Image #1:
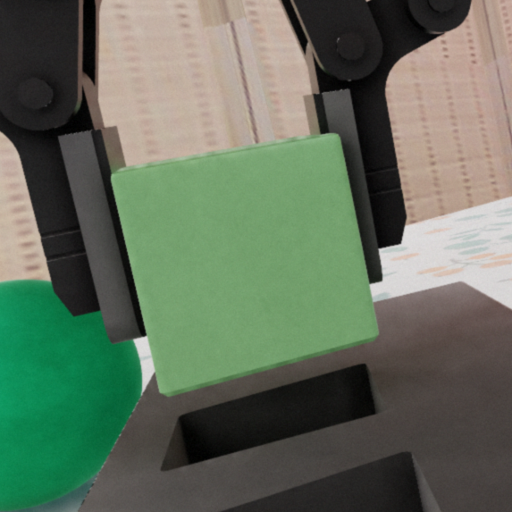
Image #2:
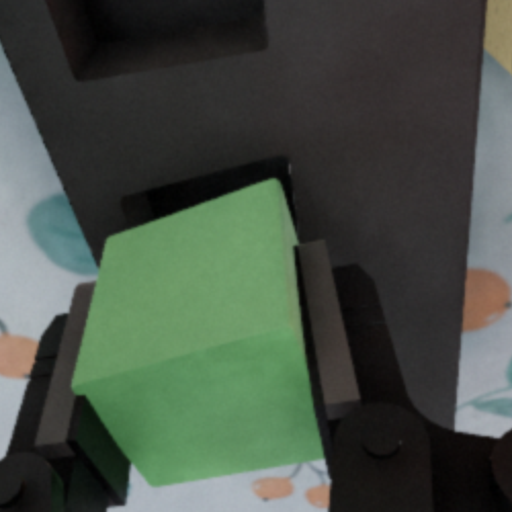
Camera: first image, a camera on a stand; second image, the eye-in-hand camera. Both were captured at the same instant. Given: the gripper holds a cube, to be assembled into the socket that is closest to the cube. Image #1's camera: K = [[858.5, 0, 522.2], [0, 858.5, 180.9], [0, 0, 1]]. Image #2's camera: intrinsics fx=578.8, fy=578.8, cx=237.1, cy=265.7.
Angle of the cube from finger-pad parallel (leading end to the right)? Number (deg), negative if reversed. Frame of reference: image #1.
-0.1
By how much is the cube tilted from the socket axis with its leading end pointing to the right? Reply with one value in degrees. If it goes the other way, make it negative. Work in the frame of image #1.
-0.3
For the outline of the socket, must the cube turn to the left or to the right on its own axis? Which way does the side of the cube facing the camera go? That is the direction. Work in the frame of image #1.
left
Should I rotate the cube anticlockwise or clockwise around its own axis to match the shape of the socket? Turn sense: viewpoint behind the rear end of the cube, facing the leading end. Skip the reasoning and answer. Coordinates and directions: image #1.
clockwise
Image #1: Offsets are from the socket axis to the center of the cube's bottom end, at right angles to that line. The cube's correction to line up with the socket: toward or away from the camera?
Toward
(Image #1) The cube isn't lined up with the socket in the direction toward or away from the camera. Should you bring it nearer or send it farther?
Nearer
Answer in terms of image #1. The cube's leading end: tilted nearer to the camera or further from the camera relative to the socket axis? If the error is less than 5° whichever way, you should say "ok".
ok
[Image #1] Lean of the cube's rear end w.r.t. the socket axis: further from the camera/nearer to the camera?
nearer
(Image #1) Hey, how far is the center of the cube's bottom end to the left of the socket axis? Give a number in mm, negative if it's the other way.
-0.2
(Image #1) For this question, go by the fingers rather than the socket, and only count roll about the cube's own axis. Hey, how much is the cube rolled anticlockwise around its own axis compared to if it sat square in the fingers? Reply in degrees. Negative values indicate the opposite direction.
4.8
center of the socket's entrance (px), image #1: (277, 410)
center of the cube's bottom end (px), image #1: (264, 345)
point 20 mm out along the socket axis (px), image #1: (255, 308)
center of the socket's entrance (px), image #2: (217, 241)
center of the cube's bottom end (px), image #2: (215, 268)
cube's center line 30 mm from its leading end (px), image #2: (214, 379)
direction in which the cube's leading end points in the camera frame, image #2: [-0.02, -0.66, 0.75]
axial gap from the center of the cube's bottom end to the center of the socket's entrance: 12.4 mm
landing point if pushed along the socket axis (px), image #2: (216, 235)
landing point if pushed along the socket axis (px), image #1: (277, 407)
